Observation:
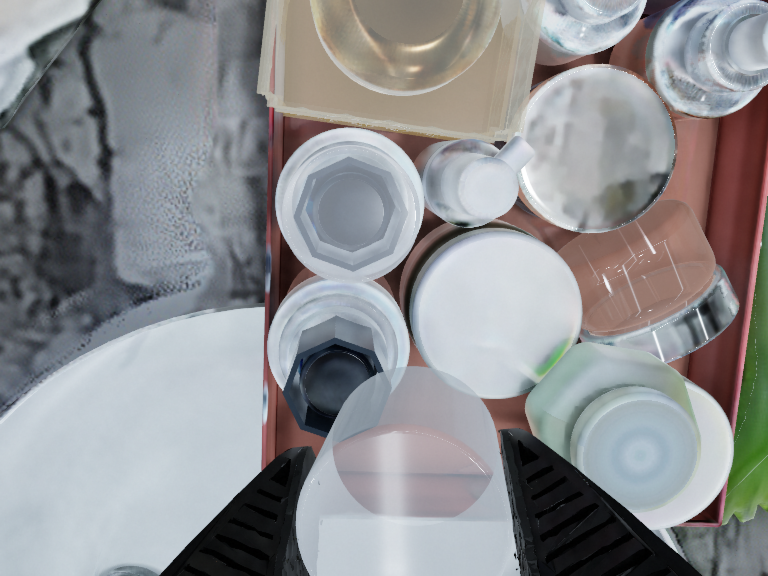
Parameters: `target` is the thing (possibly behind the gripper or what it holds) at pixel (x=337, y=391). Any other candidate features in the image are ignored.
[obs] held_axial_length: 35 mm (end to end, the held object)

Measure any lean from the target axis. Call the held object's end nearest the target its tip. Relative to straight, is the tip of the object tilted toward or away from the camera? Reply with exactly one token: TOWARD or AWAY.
AWAY
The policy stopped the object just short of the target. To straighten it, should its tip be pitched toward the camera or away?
Its tip should be pitched toward the camera.
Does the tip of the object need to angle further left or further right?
Further left
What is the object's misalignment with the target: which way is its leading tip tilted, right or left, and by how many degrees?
Right, 8 degrees
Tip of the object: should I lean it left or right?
Left.
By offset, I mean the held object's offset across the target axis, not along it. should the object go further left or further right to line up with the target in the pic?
further left
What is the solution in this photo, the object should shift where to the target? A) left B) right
A
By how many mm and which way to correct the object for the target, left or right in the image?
14.9 mm left
